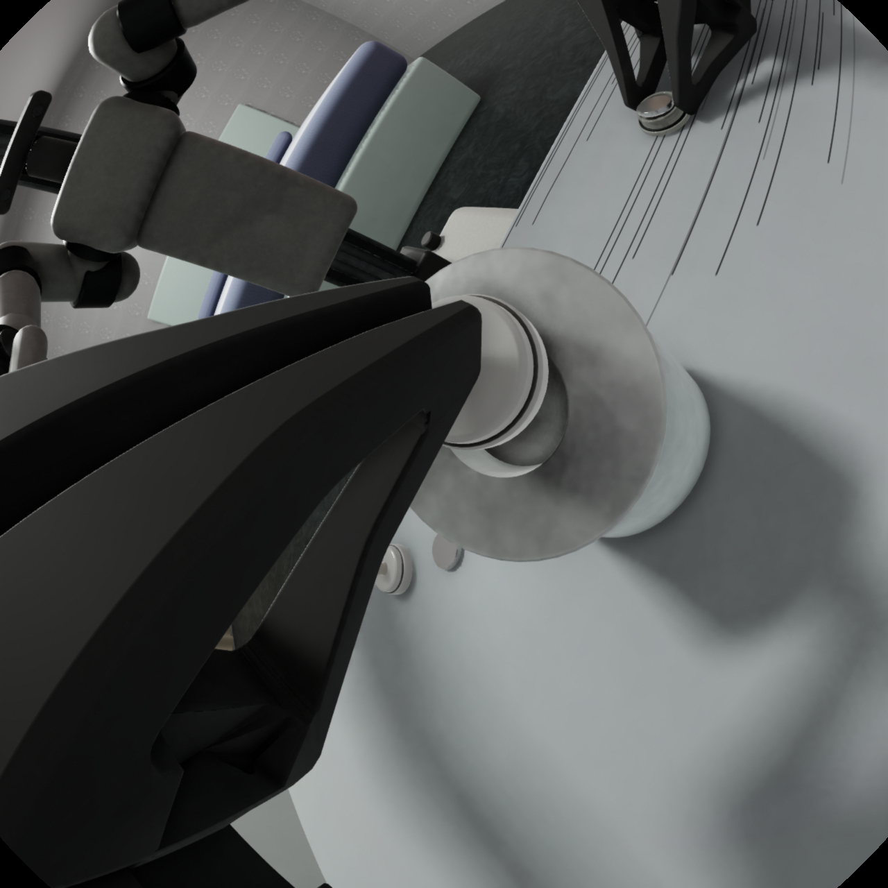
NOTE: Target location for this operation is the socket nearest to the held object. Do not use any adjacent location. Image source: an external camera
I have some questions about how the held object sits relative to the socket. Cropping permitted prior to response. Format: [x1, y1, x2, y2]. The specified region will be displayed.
[370, 240, 680, 550]
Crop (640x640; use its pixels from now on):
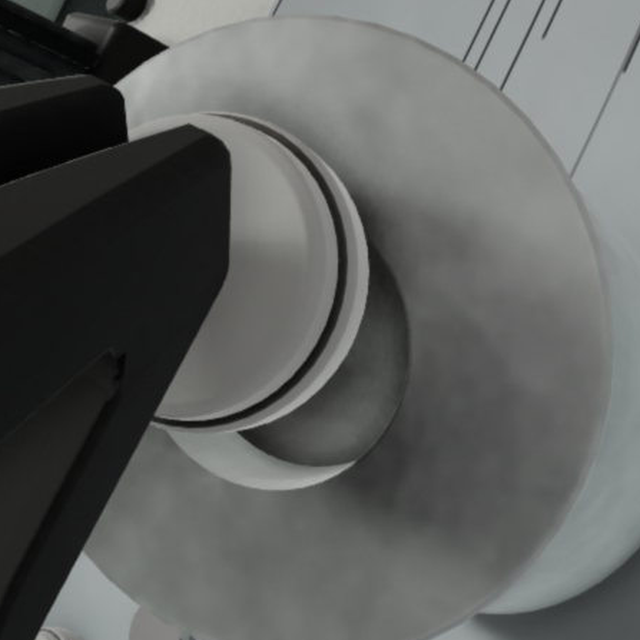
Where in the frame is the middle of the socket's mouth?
(264, 344)
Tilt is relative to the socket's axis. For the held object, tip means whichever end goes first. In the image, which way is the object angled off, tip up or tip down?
Tip down
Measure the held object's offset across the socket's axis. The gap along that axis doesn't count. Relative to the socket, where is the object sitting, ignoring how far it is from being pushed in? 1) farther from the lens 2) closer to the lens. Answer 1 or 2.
1
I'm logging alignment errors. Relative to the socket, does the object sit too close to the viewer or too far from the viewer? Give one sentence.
It sits too far from the viewer.
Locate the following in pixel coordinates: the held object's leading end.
(217, 275)
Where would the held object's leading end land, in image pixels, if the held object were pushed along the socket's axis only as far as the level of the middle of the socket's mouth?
(248, 277)
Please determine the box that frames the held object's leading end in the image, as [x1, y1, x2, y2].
[85, 125, 369, 431]
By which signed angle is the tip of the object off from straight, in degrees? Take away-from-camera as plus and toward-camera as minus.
+3°
